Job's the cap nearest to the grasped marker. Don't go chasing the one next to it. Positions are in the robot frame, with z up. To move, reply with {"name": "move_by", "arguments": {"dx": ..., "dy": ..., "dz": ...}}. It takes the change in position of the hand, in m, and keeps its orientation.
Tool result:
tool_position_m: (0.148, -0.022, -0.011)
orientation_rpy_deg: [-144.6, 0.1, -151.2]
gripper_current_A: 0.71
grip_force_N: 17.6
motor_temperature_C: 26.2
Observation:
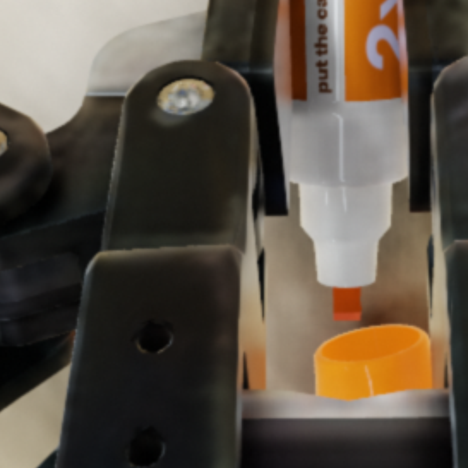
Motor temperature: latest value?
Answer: 26.2 C
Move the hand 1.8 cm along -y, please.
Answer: {"name": "move_by", "arguments": {"dx": 0.000, "dy": -0.018, "dz": 0.000}}
